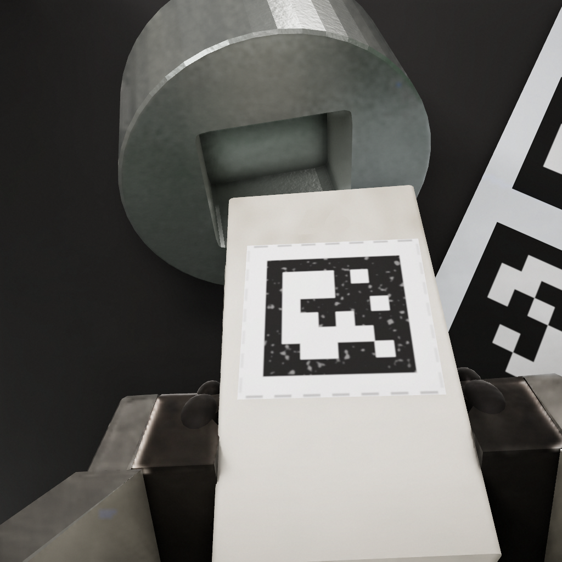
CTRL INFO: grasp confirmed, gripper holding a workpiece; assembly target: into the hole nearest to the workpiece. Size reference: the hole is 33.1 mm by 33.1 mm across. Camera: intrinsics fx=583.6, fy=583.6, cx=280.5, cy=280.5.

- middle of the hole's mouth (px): (279, 184)
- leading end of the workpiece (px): (322, 249)
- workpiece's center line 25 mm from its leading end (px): (333, 370)
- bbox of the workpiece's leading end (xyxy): [228, 181, 413, 303]
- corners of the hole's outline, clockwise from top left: (193, 133), (352, 108), (350, 226), (218, 248)
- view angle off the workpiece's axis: 48.8 degrees
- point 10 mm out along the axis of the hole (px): (287, 213)
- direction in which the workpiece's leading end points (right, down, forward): [-0.02, -0.78, 0.62]
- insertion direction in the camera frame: [-0.17, -0.73, 0.66]
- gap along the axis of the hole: 30 mm
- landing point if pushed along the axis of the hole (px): (292, 154)
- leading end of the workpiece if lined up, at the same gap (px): (305, 281)
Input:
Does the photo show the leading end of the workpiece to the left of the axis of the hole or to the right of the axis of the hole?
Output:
right
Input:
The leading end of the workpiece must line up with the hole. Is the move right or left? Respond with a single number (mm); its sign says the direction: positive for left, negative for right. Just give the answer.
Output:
+5
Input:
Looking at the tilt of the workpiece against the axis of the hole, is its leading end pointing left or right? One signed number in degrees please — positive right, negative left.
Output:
+9.0
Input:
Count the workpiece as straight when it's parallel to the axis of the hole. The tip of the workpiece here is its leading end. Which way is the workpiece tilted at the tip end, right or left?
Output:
Right
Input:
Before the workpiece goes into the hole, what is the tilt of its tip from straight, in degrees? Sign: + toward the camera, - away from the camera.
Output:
+2.0°
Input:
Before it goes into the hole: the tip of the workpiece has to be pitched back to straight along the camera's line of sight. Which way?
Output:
Away from the lens
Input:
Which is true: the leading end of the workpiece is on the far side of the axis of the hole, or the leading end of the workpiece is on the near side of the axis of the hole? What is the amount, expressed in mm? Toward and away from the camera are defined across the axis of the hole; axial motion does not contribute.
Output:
7 mm to the near side
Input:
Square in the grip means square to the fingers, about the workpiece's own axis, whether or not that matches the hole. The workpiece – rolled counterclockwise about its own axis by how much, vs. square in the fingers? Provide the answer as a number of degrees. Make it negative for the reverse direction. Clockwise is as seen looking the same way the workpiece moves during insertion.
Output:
+0.3
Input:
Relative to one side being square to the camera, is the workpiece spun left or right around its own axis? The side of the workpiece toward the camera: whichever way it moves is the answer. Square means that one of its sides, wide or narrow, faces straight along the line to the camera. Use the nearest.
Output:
right
